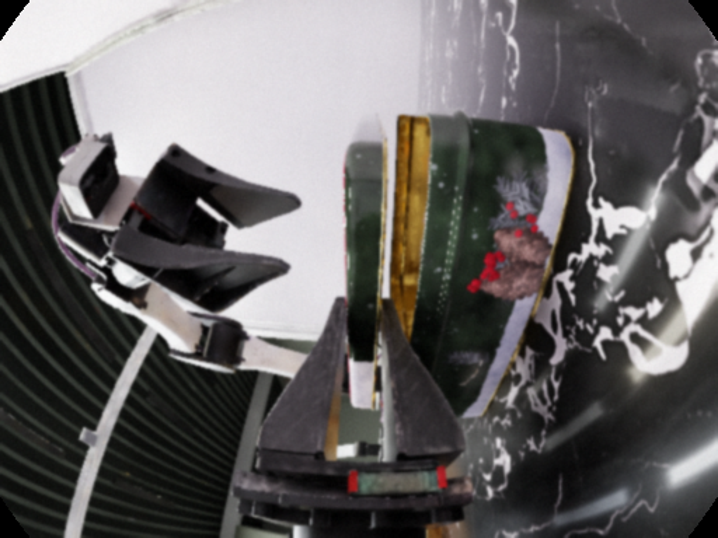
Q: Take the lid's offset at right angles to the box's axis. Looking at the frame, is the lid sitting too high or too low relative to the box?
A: Too low

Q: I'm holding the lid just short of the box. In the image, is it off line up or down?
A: down

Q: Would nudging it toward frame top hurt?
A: No
